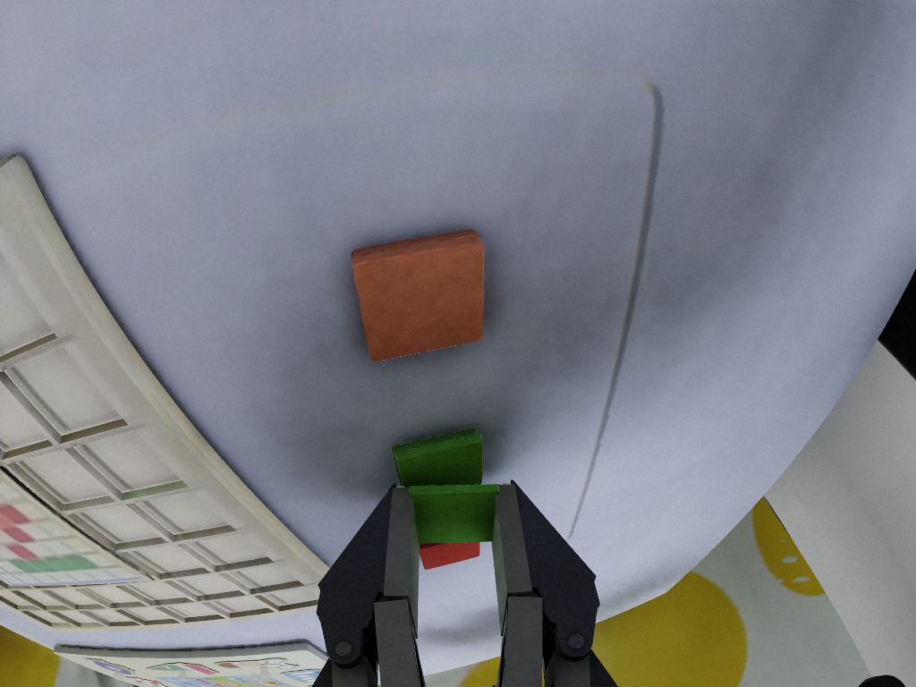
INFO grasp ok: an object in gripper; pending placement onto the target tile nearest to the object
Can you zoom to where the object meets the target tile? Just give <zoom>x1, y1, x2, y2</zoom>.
<zoom>340, 410, 520, 590</zoom>
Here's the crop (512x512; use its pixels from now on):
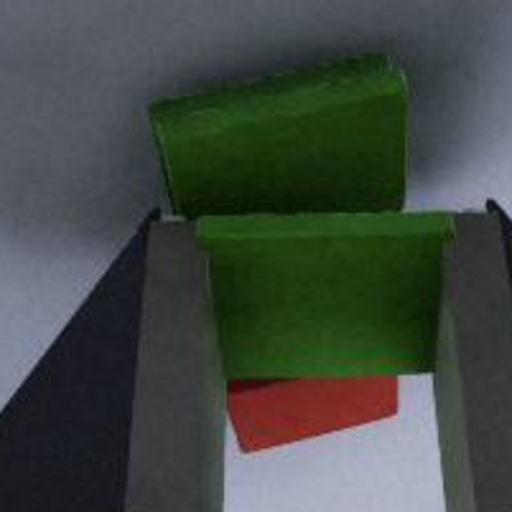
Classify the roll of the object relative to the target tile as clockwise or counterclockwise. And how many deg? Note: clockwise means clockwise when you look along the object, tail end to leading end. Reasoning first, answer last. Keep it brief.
Across its leading end, its midline runs from (203, 291) to (444, 286)
Matched to the target tile, that would run from (204, 296) to (444, 281)
So it's rolled about 4° clockwise
Answer: clockwise, 4°
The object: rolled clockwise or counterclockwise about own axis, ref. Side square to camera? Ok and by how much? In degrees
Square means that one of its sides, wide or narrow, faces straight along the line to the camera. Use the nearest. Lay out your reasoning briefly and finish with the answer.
Across its leading end, its midline runs from (203, 291) to (444, 286)
Square to the camera, that would run from (203, 293) to (444, 283)
So it's rolled about 2° clockwise
Answer: clockwise, 2°
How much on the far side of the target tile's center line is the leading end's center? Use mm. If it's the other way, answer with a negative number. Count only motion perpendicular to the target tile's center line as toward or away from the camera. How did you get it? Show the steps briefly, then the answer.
Leading end at (324, 289), target tile at (293, 182)
Gap along the axis ≈ 10.8 mm
Pushed straight on, it lands at (299, 207)
Its miss has a component of 26.0 px away from the camera
Scale that way ≈ 4.58 px/mm
Offset = 26.0 / 4.58 = 5.7 mm
Answer: 5.7
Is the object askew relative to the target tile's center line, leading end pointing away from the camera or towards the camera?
away
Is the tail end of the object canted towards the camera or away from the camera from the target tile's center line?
towards
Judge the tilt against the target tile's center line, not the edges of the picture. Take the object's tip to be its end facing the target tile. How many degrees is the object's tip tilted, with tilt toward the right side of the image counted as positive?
11°
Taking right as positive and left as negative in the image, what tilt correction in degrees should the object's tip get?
-11°
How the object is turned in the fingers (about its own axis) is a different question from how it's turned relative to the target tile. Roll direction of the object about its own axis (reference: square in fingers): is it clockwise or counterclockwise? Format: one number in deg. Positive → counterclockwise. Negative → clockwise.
-1
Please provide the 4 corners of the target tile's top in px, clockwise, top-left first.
(160, 143), (411, 86), (406, 213), (189, 264)
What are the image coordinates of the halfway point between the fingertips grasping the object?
(326, 304)
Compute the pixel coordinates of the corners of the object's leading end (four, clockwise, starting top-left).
(196, 213), (452, 208), (436, 353), (210, 358)
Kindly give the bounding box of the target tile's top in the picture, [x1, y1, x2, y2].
[160, 86, 411, 264]
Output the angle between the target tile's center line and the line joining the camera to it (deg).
59°
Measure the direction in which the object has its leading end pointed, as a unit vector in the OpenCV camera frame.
[-0.04, -0.52, 0.86]
